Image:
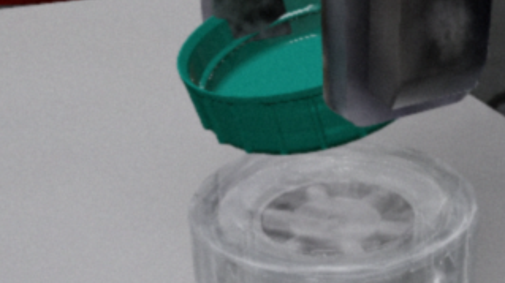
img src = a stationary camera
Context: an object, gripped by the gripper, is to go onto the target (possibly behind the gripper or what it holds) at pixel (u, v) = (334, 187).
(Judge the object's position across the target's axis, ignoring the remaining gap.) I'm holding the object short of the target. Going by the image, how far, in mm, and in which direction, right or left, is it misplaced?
1.9 mm, left

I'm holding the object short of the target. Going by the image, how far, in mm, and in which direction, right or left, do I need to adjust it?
1.9 mm, right

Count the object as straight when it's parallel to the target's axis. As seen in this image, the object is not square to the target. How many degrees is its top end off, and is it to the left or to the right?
13 degrees, to the left

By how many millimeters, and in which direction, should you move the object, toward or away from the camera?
9.2 mm toward the camera

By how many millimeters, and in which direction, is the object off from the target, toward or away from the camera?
9.2 mm away from the camera

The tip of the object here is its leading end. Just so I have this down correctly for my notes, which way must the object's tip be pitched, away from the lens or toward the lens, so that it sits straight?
Toward

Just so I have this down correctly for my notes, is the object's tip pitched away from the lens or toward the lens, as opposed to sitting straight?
Away

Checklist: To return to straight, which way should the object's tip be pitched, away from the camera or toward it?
The tip should be pitched 8° toward the camera.
